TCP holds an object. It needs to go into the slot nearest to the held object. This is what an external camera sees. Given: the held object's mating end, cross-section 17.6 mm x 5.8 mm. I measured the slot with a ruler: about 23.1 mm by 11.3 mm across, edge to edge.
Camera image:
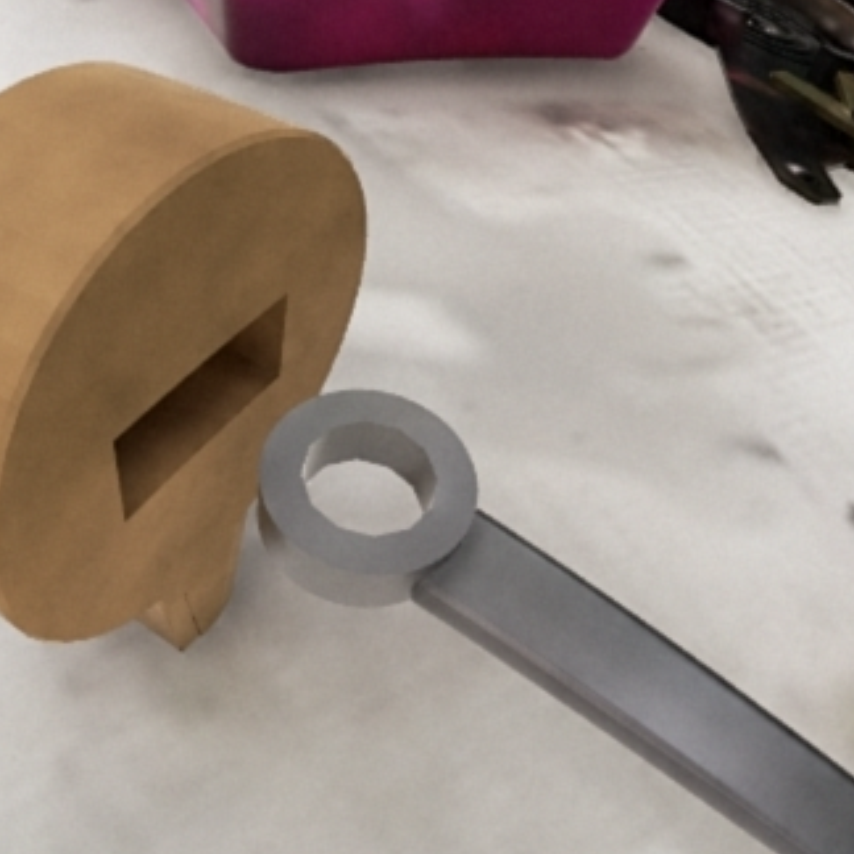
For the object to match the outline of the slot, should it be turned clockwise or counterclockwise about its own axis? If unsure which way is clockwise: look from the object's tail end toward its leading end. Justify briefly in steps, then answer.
Across its leading end, its midline runs from [242, 480] to [311, 404]
Matched to the slot, that would run from [243, 478] to [310, 407]
So it's rolled about 4° counterclockwise
=> clockwise
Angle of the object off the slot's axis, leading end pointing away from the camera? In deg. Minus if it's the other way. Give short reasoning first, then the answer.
Leading end at [277, 441]
50 mm back along its center line: [778, 771]
If it were straight, that would be at [786, 777]
The difference has a component of 9.5 px away from the camera
At about 3.59 px/mm, that's 9.5 / 3.59 = 2.6 mm
Its tail end leans asin(2.6 / 50) = 3° that way, so its leading end points towards the camera
=> -3
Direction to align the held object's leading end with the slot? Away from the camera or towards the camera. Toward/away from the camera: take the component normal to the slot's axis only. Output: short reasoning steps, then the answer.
Leading end at [277, 441], slot at [206, 403]
Gap along the axis ≈ 8.7 mm
Pushed straight in, it lands at [197, 394]
Its miss has a component of 12.4 px towards the camera
Scale that way ≈ 4.93 px/mm
Offset = 12.4 / 4.93 = 2.5 mm
=> away
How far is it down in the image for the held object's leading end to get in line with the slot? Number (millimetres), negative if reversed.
0.3
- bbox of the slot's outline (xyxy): [112, 292, 288, 522]
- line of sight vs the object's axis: 72°
